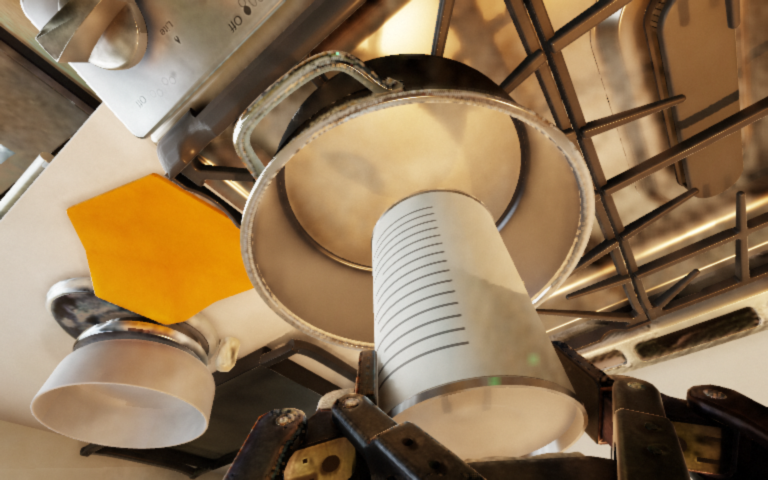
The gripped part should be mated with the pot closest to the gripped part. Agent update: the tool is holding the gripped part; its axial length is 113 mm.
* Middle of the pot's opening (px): (418, 263)
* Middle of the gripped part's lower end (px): (432, 241)
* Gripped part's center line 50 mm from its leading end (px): (447, 305)
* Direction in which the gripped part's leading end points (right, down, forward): [-0.04, -0.62, 0.78]
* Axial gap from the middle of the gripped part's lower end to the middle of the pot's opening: 4.9 mm
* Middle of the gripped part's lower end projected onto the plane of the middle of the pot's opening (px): (431, 236)

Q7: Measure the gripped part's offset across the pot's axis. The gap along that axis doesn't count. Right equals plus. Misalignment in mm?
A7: 11.6 mm

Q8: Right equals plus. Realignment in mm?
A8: -11.6 mm

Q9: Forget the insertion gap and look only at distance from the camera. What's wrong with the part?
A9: Too close to the camera.

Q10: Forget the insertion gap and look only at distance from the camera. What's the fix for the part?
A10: Move it away from the camera.

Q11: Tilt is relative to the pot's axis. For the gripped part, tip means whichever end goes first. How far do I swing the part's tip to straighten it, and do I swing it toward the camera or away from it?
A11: 4°, toward the camera

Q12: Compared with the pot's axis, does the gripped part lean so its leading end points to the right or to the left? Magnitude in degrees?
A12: Right, 1°
